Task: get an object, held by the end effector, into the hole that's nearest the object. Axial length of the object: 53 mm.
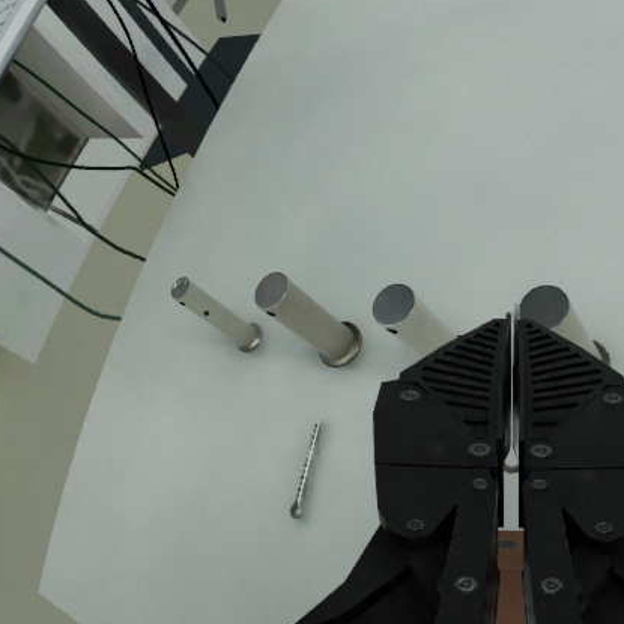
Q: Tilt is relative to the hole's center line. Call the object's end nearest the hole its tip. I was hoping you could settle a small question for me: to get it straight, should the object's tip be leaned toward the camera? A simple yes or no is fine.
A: No

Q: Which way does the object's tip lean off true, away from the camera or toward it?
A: Toward

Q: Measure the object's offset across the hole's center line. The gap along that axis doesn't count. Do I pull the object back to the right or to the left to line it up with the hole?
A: left
